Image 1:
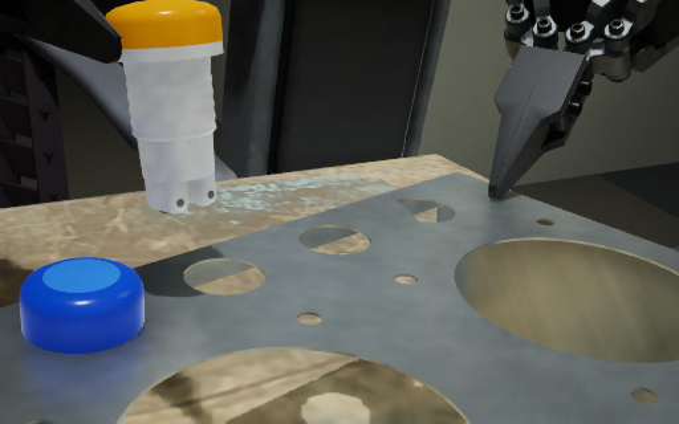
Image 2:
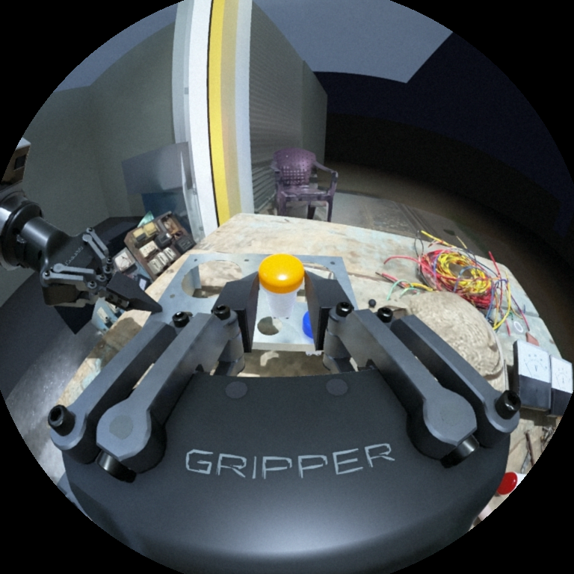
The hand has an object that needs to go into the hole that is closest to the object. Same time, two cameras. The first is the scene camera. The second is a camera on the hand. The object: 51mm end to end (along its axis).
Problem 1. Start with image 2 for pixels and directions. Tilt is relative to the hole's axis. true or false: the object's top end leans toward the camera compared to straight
true
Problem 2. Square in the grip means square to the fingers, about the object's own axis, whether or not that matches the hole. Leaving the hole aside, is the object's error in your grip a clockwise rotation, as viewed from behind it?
Yes
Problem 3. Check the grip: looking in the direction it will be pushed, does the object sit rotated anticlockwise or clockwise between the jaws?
It sits rotated clockwise between the jaws.
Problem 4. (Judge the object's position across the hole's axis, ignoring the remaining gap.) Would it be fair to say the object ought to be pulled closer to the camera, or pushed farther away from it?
pushed
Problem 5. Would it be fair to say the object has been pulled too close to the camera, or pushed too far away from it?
pulled
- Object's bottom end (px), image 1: x=182, y=207
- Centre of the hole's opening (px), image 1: x=224, y=275
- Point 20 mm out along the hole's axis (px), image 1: x=226, y=205
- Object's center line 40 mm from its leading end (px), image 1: x=165, y=46
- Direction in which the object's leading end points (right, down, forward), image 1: [0.05, 0.96, 0.28]
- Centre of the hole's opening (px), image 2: x=269, y=325
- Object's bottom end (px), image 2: x=281, y=313
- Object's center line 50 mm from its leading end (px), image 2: x=281, y=265
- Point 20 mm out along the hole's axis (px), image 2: x=268, y=309
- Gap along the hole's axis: 20.2 mm
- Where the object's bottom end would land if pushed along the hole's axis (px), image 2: x=281, y=330
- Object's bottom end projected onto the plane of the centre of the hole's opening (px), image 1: x=182, y=279
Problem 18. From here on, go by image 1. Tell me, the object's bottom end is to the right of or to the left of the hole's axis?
Left
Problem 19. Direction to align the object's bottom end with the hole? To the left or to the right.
Right
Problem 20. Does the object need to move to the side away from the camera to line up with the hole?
Yes
